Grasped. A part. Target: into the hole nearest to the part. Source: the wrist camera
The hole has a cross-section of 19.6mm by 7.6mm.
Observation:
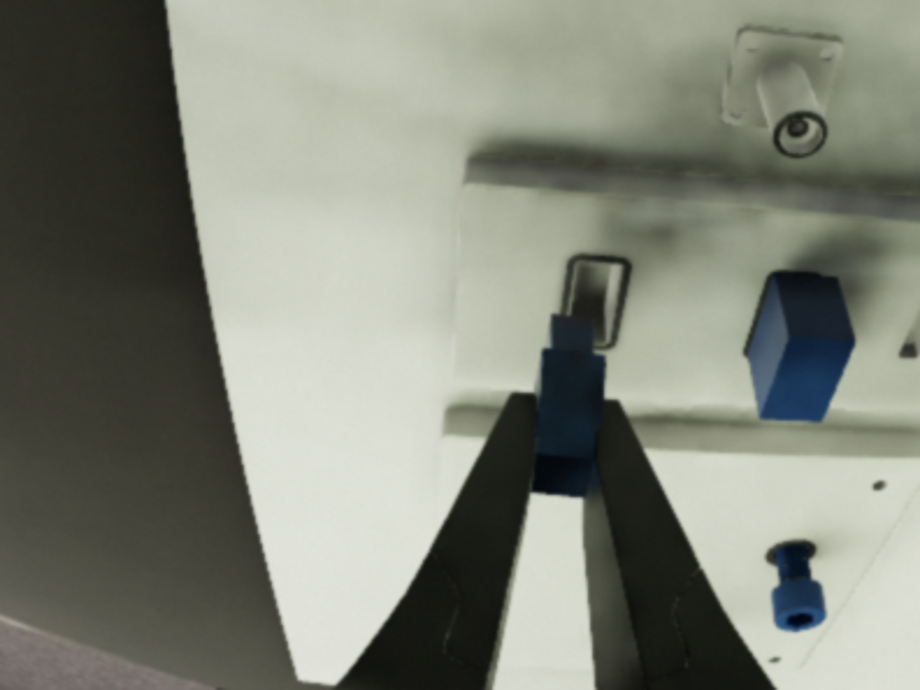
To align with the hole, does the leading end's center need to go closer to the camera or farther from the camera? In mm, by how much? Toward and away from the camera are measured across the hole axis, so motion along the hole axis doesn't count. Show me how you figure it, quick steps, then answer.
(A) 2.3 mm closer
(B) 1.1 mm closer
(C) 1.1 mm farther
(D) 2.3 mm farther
Leading end at (563, 355), hole at (593, 304)
Gap along the axis ≈ 14.7 mm
Pushed straight in, it lands at (563, 295)
Its miss has a component of 9.3 px closer to the camera
Scale that way ≈ 4.08 px/mm
Offset = 9.3 / 4.08 = 2.3 mm
Answer: D
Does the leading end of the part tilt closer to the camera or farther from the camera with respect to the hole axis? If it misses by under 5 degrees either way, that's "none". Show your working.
If it were straight, the part would be seen about 46° from end-on
It's seen about 45° from end-on
Its back end leans 46 - 45 = 1° closer to the camera, so its leading end points farther from the camera
Answer: none
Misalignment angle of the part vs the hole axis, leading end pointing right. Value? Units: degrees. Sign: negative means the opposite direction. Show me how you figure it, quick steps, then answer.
Leading end at (563, 355)
20 mm back along its center line: (563, 447)
If it were straight, that would be at (562, 449)
The difference has a component of 0.7 px right
At about 6.58 px/mm, that's 0.7 / 6.58 = 0.1 mm
Its back end leans asin(0.1 / 20) = 0° that way
Answer: 0
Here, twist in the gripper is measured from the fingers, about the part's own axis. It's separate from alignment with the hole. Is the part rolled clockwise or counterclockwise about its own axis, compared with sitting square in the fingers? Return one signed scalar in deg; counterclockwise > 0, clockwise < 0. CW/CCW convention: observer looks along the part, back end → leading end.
-3
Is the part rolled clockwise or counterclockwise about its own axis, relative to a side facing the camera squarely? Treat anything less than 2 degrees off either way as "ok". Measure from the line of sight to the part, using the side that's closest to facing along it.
clockwise
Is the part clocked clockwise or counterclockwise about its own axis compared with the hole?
clockwise
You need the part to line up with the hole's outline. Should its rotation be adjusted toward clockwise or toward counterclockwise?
It should be adjusted toward counterclockwise.
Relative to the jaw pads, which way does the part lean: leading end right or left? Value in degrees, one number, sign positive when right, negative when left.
0
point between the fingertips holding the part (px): (555, 414)
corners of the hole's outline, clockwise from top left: (578, 261), (621, 265), (606, 343), (566, 340)
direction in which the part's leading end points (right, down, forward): [0.01, -0.59, 0.81]
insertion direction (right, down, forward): [0.02, -0.61, 0.79]
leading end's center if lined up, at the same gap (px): (594, 364)
